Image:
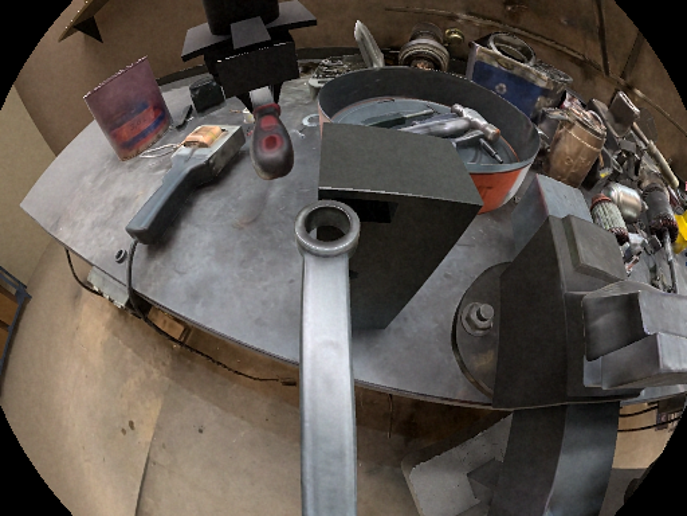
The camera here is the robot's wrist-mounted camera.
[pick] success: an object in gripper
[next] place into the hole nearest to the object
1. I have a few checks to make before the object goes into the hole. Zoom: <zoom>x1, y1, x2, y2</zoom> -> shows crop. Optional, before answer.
<zoom>200, 140, 480, 420</zoom>
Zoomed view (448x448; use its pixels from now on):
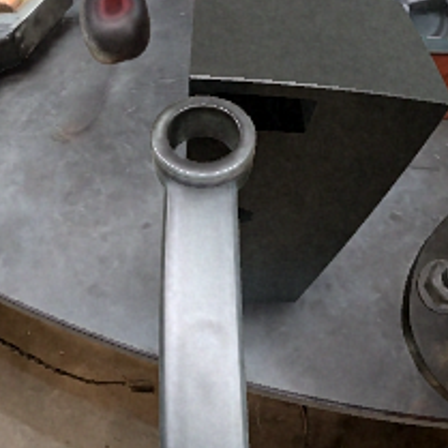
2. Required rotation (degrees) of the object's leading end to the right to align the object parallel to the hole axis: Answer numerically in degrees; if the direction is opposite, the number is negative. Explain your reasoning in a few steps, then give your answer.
Leading end at (204, 110)
50 mm back along its center line: (200, 371)
If it were straight, that would be at (202, 371)
The difference has a component of 1.9 px to the left
At about 6.9 px/mm, that's 1.9 / 6.9 = 0.3 mm
Its rear end leans asin(0.3 / 50) = 0° that way
=> 0
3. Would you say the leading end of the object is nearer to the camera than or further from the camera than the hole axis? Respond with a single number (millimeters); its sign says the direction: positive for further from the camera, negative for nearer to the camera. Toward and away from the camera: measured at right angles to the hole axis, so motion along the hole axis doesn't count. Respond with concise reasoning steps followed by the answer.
Leading end at (204, 110), hole at (263, 113)
Gap along the axis ≈ 1.1 mm
Pushed straight in, it lands at (204, 106)
Its miss has a component of 10.5 px nearer to the camera
Scale that way ≈ 3.28 px/mm
Offset = 10.5 / 3.28 = 3.2 mm
=> -3.2
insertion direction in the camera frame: [-0.02, -0.85, 0.53]
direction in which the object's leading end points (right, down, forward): [-0.02, -0.84, 0.54]
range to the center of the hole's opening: 8.7 cm
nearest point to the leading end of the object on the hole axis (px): (263, 117)
